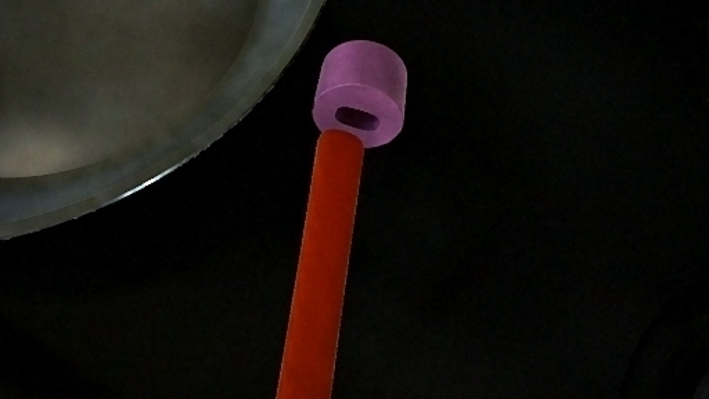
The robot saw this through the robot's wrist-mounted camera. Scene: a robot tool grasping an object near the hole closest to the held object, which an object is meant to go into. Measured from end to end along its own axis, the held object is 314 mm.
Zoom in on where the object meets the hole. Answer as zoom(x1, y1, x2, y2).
zoom(180, 30, 440, 290)
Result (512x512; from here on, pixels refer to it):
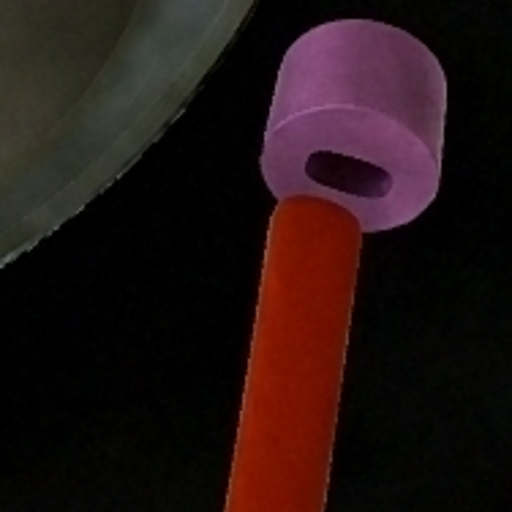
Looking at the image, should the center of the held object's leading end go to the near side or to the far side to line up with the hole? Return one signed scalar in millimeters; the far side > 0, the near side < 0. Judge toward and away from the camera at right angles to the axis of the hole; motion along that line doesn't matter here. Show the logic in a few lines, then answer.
Leading end at (319, 204), hole at (349, 175)
Gap along the axis ≈ 14.3 mm
Pushed straight in, it lands at (329, 146)
Its miss has a component of 25.1 px to the near side
Scale that way ≈ 3.64 px/mm
Offset = 25.1 / 3.64 = 6.9 mm
Answer: 6.9
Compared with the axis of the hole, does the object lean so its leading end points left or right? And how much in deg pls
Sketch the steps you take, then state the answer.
Leading end at (319, 204)
50 mm back along its center line: (281, 460)
If it were straight, that would be at (275, 458)
The difference has a component of 6.0 px right
At about 6.64 px/mm, that's 6.0 / 6.64 = 0.9 mm
Its rear end leans asin(0.9 / 50) = 1° that way, so its leading end points left
Answer: left, 1°
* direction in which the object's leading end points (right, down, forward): [0.10, -0.85, 0.52]
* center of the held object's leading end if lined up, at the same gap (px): (340, 232)
